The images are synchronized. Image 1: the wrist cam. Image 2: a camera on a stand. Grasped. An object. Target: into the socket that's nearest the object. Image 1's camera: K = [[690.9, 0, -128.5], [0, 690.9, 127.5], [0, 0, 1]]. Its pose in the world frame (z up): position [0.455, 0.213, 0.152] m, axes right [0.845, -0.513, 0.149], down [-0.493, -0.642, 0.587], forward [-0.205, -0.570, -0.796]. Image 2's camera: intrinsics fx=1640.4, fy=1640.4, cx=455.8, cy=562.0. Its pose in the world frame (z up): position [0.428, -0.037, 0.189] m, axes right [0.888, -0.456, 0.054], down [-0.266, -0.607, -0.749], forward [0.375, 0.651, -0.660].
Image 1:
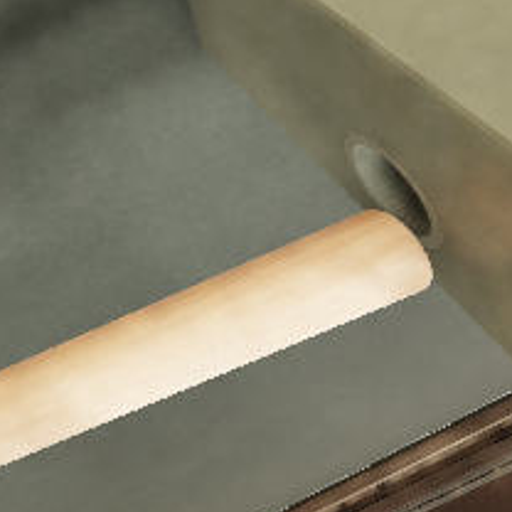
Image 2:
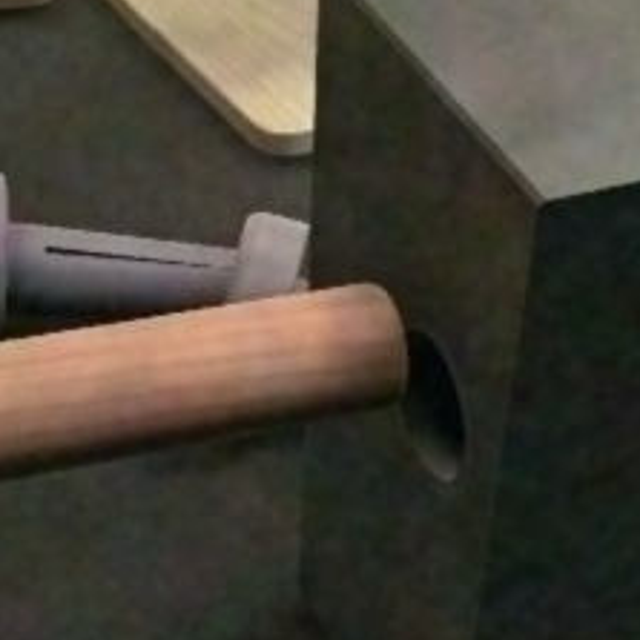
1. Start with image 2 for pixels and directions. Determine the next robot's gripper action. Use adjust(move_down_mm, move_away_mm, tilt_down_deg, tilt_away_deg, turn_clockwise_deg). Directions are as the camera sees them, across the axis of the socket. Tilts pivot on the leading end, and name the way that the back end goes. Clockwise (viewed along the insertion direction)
adjust(7.6, 5.8, 3, -3, 0)
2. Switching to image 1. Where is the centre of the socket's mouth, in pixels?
(390, 190)
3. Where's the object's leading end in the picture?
(403, 244)
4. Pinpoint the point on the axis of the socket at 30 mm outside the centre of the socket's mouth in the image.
(219, 271)
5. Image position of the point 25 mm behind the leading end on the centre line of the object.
(250, 310)
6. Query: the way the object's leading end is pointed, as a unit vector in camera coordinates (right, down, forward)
[0.88, -0.45, -0.15]
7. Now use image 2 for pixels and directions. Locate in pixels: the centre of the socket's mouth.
(428, 405)
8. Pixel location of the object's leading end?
(390, 343)
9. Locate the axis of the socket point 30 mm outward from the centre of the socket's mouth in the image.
(176, 470)
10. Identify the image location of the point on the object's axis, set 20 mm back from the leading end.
(211, 375)
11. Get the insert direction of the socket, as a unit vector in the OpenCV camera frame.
[0.89, -0.27, 0.37]
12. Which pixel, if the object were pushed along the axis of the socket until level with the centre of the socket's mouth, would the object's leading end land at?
(431, 334)
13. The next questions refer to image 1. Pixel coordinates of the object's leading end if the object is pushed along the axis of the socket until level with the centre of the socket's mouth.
(435, 230)
